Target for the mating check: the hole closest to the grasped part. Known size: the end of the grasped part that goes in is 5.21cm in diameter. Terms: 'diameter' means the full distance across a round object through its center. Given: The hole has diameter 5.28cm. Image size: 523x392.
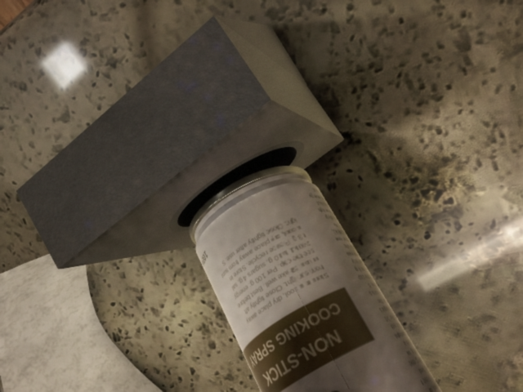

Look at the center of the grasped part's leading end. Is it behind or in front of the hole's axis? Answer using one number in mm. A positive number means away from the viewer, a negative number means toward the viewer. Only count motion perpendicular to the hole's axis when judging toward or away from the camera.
3.9
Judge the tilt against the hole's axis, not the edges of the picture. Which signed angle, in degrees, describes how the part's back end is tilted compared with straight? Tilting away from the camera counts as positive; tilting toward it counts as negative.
-12°
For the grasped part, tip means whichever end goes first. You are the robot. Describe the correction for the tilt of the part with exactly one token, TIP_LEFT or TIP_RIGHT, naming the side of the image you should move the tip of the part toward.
TIP_LEFT
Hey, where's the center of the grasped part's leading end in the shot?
[250, 206]
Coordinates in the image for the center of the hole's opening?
[238, 188]
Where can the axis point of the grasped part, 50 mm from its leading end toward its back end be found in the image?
[312, 322]
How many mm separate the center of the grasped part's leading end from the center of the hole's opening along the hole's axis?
7.7 mm
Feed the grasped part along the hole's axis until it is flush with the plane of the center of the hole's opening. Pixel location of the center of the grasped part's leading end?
[239, 190]
